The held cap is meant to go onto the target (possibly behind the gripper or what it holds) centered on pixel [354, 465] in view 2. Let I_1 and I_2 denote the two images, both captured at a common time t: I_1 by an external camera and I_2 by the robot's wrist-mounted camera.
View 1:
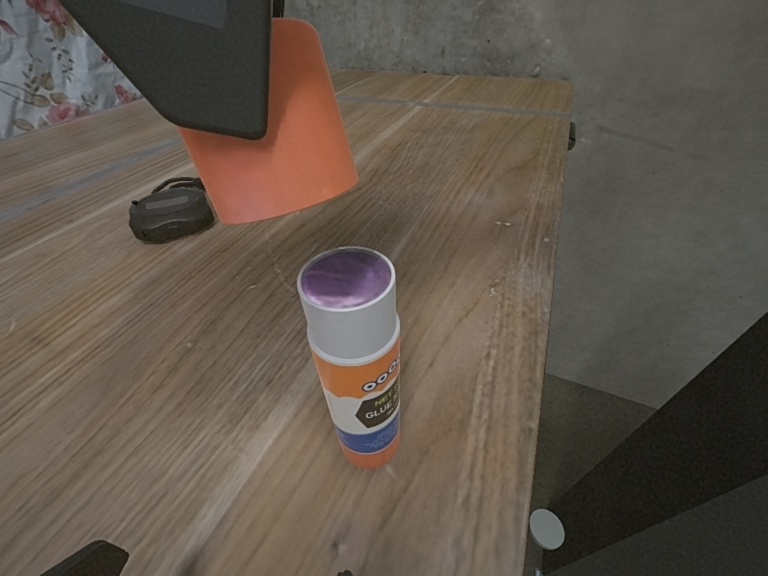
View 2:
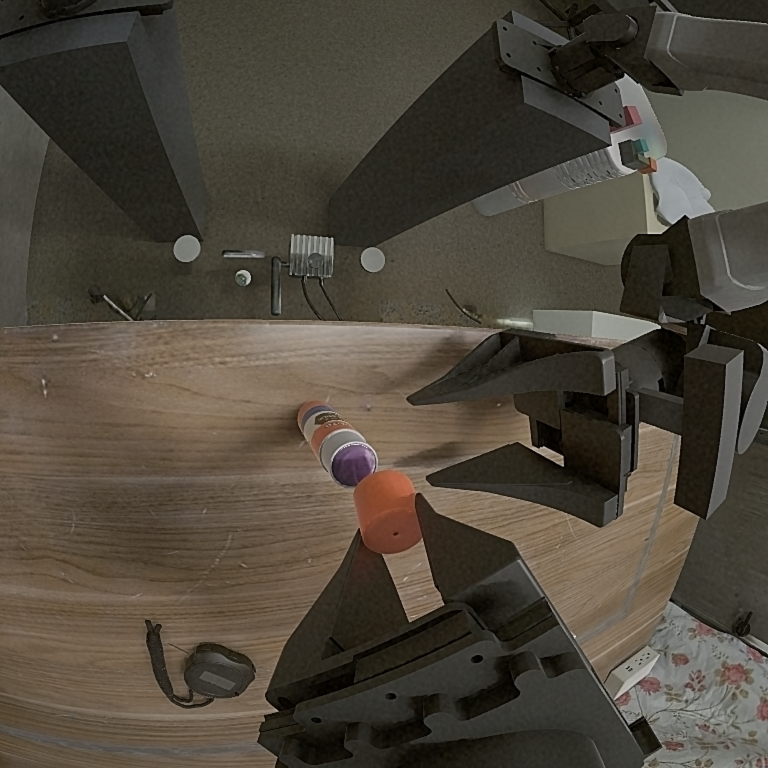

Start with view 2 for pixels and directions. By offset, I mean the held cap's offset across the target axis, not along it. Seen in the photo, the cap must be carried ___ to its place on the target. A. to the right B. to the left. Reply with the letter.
B
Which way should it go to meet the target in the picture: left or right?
Left
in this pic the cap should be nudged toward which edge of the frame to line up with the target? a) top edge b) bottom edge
a
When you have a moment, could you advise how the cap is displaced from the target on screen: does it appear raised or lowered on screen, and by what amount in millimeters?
Lowered, 5.9 mm
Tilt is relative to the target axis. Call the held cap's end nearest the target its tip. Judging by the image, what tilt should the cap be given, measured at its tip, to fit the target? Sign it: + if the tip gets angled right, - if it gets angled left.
-8°
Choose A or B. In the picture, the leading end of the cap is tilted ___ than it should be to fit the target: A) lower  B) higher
B
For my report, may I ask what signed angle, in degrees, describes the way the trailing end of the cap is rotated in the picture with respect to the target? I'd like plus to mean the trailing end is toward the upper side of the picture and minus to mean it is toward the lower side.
-16°
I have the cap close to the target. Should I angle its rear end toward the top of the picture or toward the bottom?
Top
